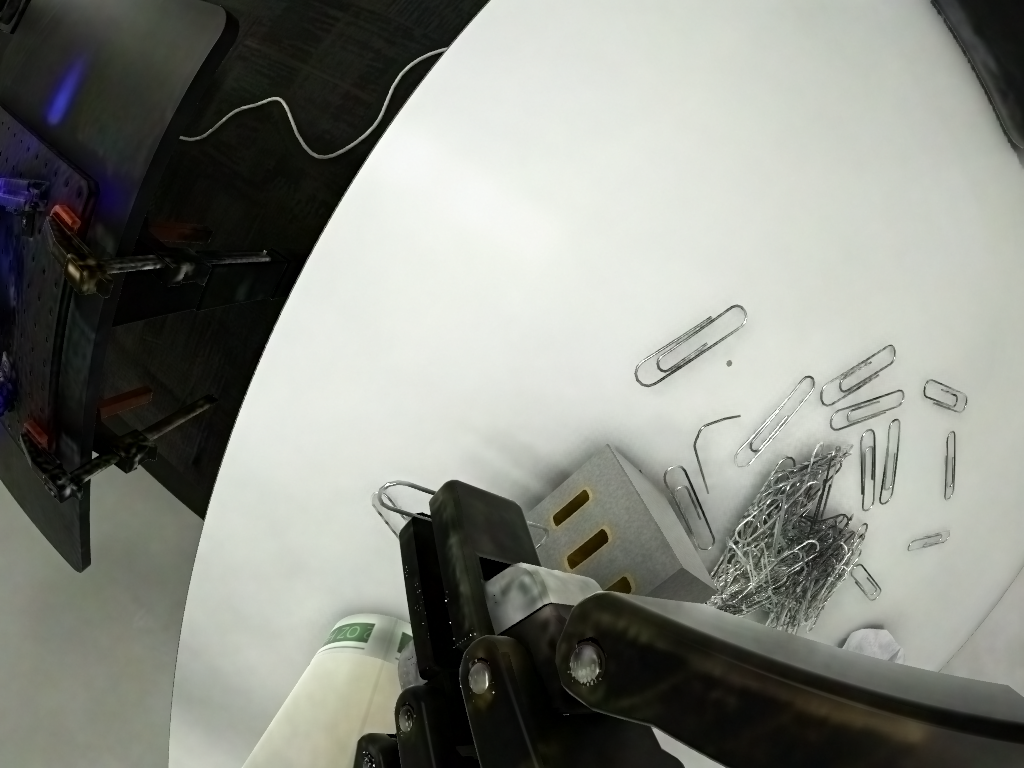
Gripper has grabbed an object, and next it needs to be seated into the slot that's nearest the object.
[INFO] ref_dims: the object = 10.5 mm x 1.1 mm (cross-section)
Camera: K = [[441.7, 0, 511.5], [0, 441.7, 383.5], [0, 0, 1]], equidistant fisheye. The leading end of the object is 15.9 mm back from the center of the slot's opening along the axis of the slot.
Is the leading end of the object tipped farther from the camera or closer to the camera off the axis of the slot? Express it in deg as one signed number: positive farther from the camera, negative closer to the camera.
7
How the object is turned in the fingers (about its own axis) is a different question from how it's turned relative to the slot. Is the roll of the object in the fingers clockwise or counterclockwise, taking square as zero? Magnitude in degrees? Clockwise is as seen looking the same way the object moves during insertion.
2° counterclockwise
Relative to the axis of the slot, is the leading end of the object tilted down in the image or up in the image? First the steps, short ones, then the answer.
Leading end at [544, 542]
30 mm back along its center line: [452, 516]
If it were straight, that would be at [459, 489]
The difference has a component of 25.4 px down in the image
At about 4.28 px/mm, that's 25.4 / 4.28 = 5.9 mm
Its rear end leans asin(5.9 / 30) = 11° that way, so its leading end points up in the image
So: Up
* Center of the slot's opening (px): [587, 549]
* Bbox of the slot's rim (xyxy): [565, 527, 610, 571]
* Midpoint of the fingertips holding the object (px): [456, 514]
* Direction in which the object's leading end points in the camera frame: [0.74, 0.41, 0.53]
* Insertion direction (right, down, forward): [0.70, 0.59, 0.40]
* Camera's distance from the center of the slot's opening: 13.2 cm
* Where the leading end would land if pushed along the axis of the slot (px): [581, 563]
